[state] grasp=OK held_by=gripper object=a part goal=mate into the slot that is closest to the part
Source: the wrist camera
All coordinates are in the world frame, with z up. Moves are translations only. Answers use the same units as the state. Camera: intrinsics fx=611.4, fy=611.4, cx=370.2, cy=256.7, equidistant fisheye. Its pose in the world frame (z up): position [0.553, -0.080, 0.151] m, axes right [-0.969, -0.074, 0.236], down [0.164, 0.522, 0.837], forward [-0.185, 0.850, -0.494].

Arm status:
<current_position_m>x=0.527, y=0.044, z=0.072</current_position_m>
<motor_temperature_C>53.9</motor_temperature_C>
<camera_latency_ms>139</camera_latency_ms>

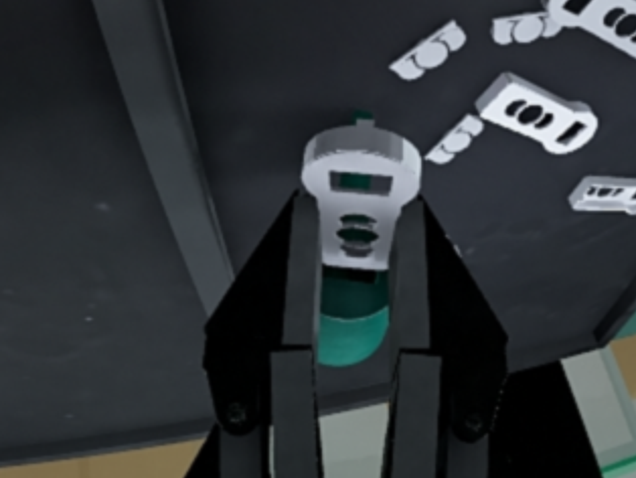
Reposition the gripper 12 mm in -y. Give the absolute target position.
x=0.527, y=0.032, z=0.072
